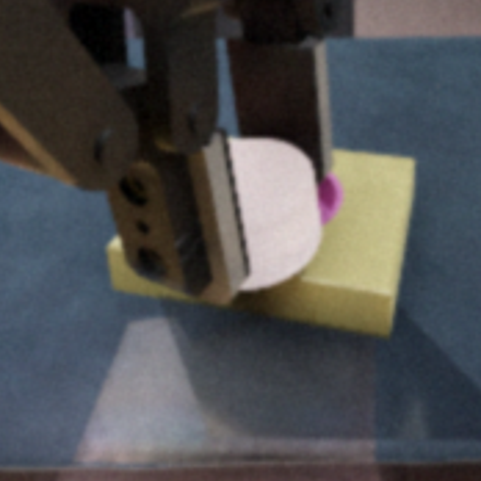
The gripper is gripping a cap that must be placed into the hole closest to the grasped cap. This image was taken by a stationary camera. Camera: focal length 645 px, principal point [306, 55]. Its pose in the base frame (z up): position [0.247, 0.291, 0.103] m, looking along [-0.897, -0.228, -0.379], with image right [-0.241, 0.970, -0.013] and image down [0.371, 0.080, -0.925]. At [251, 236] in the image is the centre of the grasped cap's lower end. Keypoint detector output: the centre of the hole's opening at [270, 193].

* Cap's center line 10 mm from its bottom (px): [245, 202]
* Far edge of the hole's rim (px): [267, 159]
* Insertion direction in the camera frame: [0.01, 0.93, 0.38]
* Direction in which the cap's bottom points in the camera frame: [0.10, 0.89, 0.44]
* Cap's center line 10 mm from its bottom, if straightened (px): [249, 199]
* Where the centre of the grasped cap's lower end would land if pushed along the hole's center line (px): [252, 247]
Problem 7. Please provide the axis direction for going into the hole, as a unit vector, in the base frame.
[0.00, 0.00, -1.00]
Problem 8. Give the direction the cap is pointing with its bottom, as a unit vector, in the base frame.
[-0.08, 0.06, -0.99]
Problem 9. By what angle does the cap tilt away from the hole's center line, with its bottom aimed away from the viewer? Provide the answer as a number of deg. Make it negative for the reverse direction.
3
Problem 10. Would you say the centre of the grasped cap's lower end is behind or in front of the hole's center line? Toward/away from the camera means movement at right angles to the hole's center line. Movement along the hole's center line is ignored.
In front
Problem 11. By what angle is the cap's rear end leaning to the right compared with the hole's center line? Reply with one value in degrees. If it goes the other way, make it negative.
-5
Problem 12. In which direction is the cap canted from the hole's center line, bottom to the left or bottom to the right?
Right
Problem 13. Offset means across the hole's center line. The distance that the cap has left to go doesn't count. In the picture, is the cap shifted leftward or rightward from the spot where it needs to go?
It's shifted leftward.
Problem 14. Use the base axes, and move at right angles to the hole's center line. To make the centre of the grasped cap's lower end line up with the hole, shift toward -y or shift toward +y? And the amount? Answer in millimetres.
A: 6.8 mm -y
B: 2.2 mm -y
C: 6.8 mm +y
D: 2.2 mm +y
B
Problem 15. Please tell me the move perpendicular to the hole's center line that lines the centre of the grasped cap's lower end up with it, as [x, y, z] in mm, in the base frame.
[-21.5, -2.2, 0.0]
